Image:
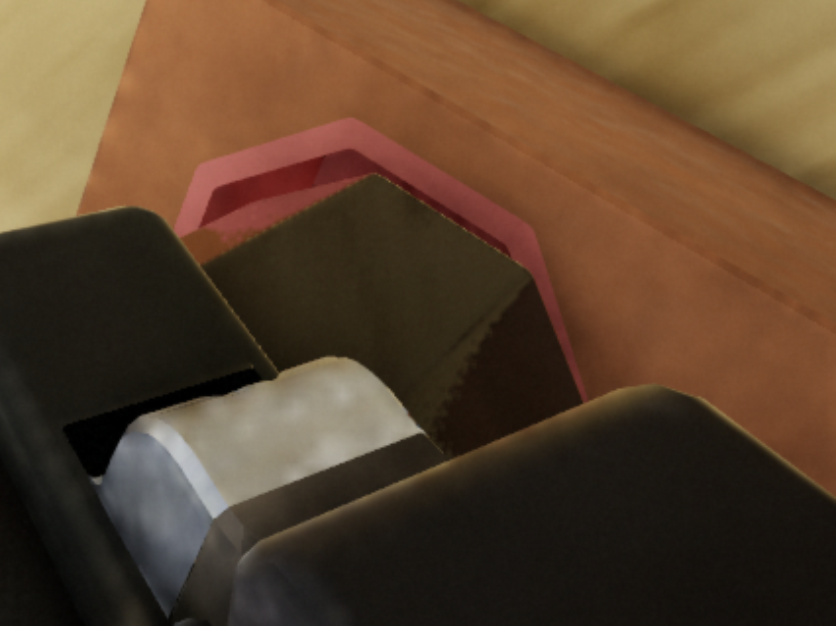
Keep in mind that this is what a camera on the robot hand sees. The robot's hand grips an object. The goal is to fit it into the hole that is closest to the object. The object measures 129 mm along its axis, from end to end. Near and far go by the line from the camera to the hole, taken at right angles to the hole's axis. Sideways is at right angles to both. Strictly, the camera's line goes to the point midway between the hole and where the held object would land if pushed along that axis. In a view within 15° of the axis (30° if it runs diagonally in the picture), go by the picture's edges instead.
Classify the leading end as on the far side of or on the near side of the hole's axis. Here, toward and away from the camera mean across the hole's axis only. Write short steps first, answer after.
Leading end at [391, 367], hole at [342, 367]
Gap along the axis ≈ 8.1 mm
Pushed straight in, it lands at [419, 346]
Its miss has a component of 74.6 px to the near side
Scale that way ≈ 6.07 px/mm
Offset = 74.6 / 6.07 = 12.3 mm
Final answer: Near side
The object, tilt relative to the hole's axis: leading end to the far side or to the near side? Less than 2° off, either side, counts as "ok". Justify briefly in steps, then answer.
Leading end at [391, 367]
10 mm back along its center line: [346, 407]
If it were straight, that would be at [352, 395]
The difference has a component of 13.2 px to the far side
At about 6.66 px/mm, that's 13.2 / 6.66 = 2.0 mm
Its rear end leans asin(2.0 / 10) = 12° that way, so its leading end points to the near side
Final answer: Near side
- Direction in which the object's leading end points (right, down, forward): [0.65, -0.36, 0.67]
